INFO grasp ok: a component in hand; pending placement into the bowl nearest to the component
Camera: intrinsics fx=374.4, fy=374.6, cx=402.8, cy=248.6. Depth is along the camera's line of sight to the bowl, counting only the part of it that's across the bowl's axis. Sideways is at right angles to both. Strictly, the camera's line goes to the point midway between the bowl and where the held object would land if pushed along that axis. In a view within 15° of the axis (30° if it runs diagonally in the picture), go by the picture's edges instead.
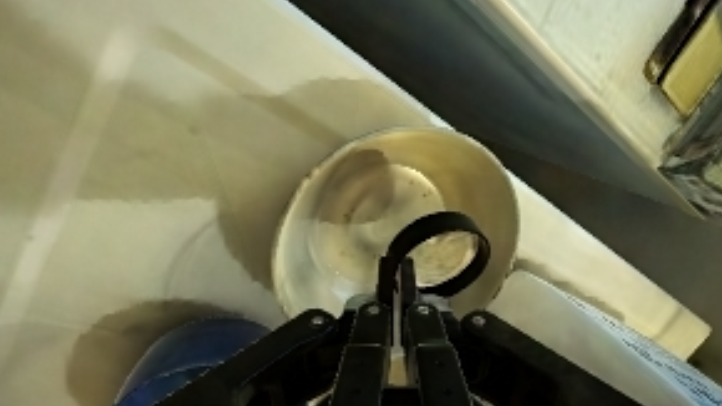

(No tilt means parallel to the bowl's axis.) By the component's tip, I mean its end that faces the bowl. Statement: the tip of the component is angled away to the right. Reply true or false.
true
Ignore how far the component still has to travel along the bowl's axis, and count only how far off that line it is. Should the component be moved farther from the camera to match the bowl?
Yes
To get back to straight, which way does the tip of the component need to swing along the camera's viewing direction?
Away from the camera
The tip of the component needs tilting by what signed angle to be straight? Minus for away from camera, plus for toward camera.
-14.3°
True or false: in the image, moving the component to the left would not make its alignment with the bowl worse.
True
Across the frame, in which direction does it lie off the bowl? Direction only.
right
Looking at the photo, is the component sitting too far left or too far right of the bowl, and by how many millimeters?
Too far right, 13.1 mm
